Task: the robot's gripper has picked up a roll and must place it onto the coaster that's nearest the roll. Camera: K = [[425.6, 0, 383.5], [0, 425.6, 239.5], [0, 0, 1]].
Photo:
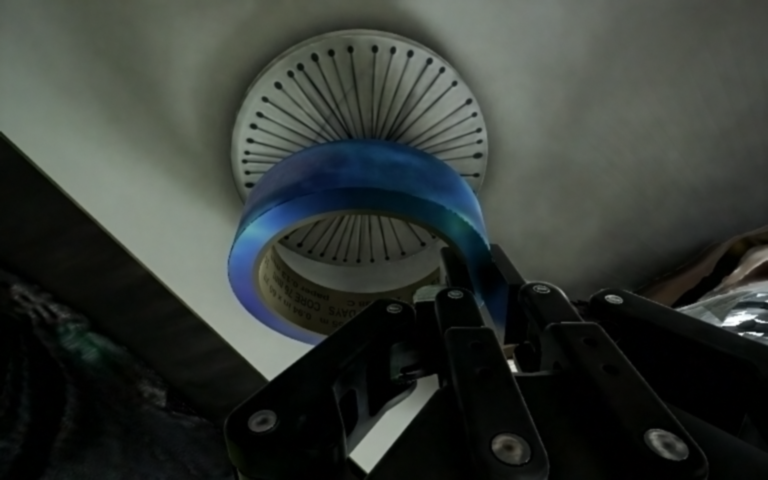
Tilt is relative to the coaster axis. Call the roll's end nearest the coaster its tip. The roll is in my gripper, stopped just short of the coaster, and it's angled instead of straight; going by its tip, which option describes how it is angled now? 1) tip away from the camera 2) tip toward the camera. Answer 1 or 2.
2
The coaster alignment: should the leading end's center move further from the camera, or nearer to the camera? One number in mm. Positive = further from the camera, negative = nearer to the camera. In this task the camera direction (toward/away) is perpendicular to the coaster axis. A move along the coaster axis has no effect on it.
-23.2
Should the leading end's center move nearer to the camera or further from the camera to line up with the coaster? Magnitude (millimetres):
Nearer, 23.2 mm
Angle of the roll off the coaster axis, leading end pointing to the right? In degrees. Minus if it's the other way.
5
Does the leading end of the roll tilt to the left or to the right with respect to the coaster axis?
Right
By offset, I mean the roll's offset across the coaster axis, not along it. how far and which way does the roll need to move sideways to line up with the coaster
2.1 mm right
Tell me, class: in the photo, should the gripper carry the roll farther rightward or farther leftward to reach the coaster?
It should carry it farther rightward.
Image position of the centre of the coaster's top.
(362, 172)
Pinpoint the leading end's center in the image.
(363, 238)
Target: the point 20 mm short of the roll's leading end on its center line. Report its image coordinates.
(362, 277)
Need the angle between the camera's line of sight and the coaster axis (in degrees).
29°
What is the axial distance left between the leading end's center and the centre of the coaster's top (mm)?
13.8 mm
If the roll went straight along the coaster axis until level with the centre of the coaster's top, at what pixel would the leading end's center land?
(361, 219)
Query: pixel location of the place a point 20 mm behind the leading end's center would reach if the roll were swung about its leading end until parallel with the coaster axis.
(366, 271)
